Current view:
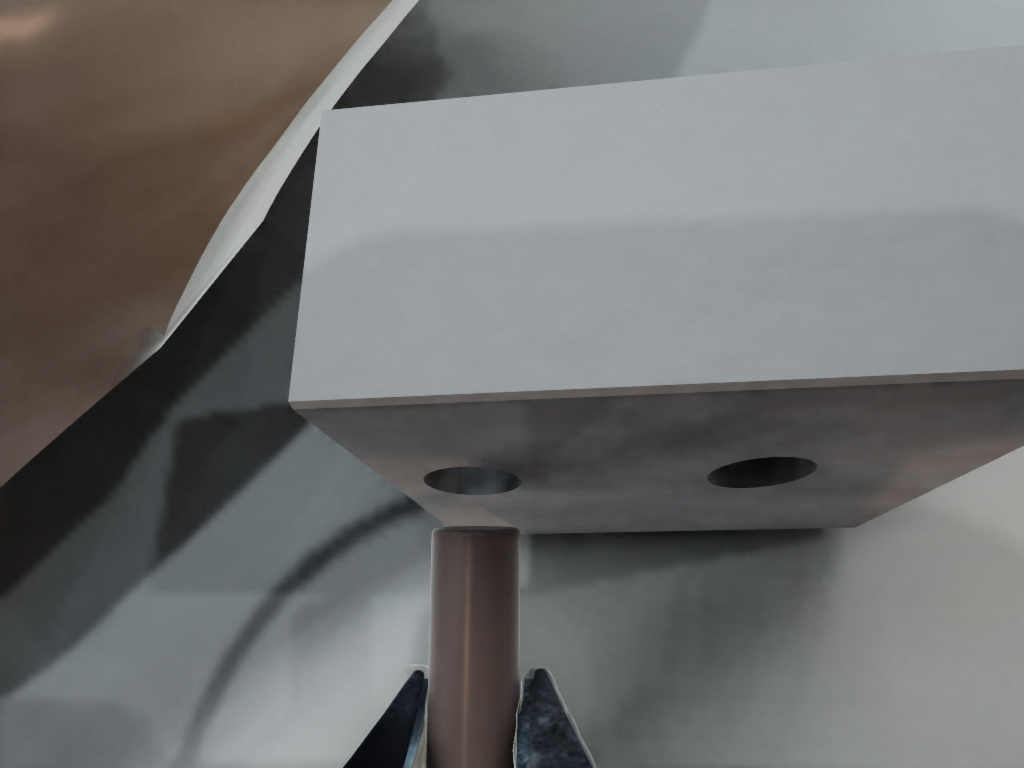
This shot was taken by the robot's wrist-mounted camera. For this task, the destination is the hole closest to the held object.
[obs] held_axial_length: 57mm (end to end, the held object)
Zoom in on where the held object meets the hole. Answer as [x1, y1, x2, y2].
[230, 228, 770, 768]
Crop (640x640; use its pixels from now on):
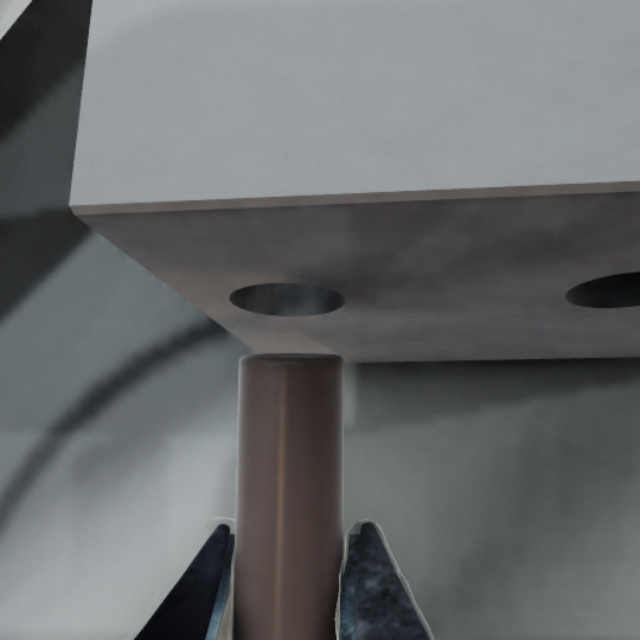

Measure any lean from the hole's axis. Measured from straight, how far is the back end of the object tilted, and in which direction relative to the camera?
11°, away from the camera

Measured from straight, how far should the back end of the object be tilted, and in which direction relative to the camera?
11°, toward the camera

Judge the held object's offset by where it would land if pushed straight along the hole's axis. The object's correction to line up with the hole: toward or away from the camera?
Away

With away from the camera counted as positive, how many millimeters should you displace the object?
2.1 mm

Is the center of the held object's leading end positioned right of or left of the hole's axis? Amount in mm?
Right, 0.6 mm

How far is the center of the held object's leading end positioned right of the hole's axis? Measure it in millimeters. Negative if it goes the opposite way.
0.6

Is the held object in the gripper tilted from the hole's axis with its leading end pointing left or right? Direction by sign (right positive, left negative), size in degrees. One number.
0

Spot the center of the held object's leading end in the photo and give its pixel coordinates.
[292, 355]

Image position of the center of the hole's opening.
[287, 301]

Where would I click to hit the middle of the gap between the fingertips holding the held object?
[294, 567]

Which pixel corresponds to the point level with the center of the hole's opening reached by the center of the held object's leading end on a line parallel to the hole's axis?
[293, 297]
